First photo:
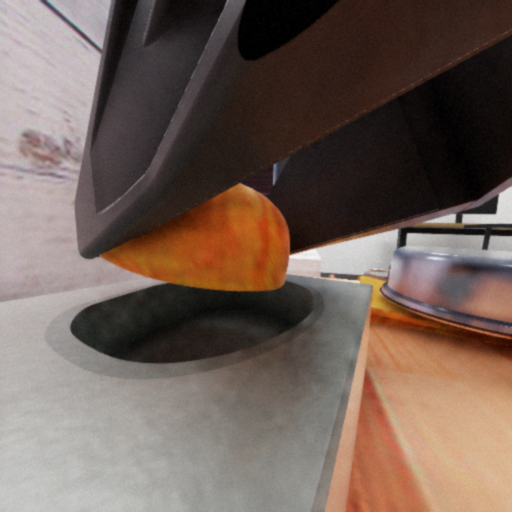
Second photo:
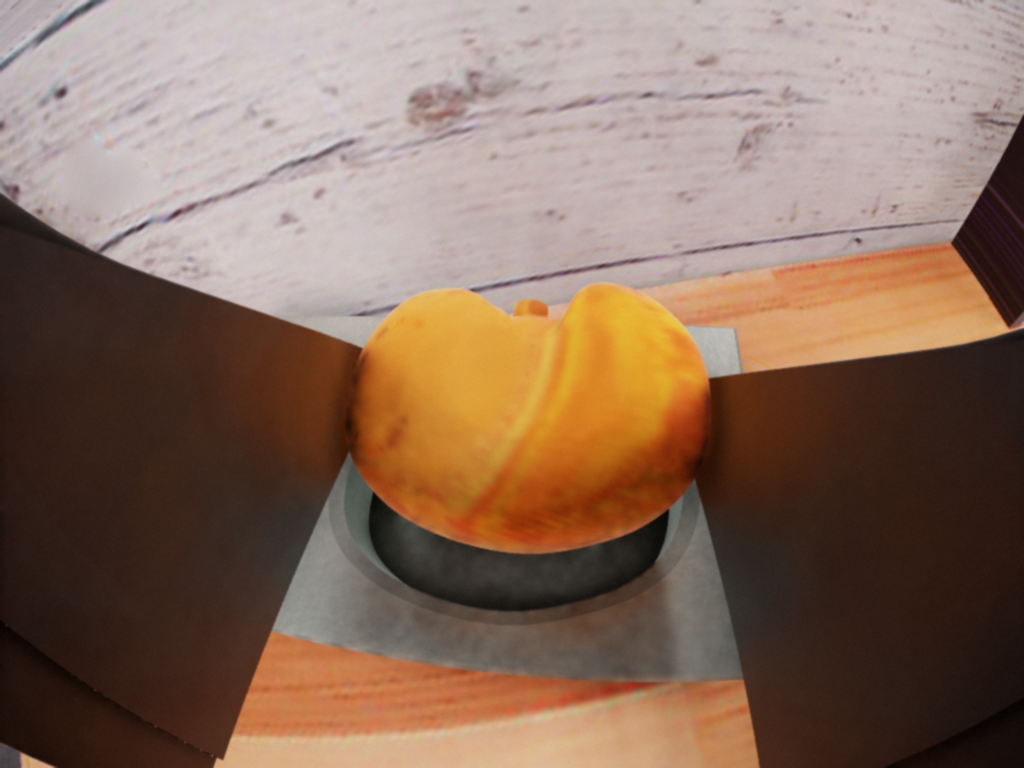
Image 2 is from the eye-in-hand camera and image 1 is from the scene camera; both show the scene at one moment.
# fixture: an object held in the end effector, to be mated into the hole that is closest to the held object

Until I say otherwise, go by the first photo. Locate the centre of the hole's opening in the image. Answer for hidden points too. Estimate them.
(220, 296)
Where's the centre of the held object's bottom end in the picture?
(207, 262)
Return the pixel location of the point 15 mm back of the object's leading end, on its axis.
(220, 216)
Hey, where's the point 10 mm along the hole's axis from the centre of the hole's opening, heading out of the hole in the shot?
(221, 262)
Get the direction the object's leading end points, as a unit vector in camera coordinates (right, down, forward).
[-0.30, 0.95, 0.09]
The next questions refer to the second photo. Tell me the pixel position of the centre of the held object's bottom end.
(528, 423)
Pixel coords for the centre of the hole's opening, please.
(510, 478)
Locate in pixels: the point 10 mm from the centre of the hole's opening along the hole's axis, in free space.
(505, 459)
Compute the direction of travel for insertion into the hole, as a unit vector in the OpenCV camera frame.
[0.09, 0.50, 0.86]
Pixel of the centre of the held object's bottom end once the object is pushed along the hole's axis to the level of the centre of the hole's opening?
(531, 442)
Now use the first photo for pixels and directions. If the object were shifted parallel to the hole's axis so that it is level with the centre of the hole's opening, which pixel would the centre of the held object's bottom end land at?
(206, 290)
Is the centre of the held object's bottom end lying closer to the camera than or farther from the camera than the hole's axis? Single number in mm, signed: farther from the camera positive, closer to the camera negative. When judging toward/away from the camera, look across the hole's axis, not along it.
7.7
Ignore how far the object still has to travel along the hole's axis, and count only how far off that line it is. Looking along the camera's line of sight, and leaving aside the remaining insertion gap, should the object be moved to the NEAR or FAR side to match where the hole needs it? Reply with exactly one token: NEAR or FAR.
NEAR
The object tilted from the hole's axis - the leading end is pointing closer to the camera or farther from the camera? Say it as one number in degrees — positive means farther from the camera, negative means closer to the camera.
3
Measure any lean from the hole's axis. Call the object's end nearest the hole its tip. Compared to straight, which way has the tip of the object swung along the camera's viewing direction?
Away from the camera
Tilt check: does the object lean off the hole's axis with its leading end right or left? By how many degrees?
15° left
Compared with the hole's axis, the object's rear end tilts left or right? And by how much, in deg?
15° right
